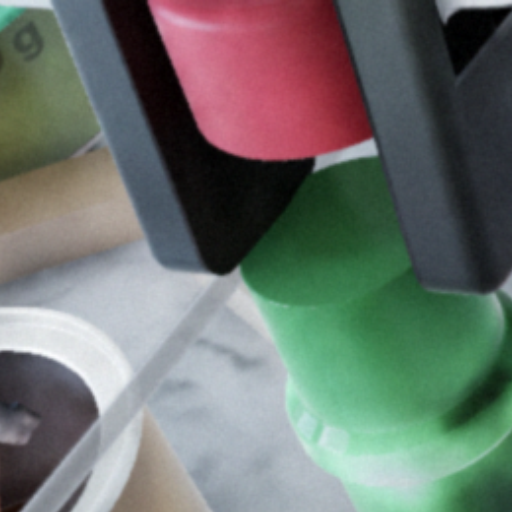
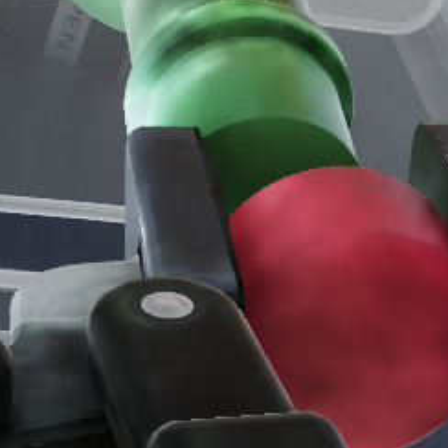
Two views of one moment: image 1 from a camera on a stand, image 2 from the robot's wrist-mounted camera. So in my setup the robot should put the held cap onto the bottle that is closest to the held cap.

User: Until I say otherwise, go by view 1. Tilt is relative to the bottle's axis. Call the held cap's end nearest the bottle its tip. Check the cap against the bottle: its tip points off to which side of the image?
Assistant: Left
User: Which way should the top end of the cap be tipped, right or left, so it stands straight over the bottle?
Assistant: It should be tipped left.
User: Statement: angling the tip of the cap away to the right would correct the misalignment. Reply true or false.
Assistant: true
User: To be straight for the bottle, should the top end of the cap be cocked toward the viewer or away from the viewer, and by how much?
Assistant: Toward the viewer, 2°
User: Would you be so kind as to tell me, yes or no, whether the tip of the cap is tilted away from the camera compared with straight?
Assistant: No
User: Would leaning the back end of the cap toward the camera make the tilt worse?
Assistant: No
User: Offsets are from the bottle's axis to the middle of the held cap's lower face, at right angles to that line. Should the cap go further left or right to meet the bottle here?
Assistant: left
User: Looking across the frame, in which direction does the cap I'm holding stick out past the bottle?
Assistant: To the right.
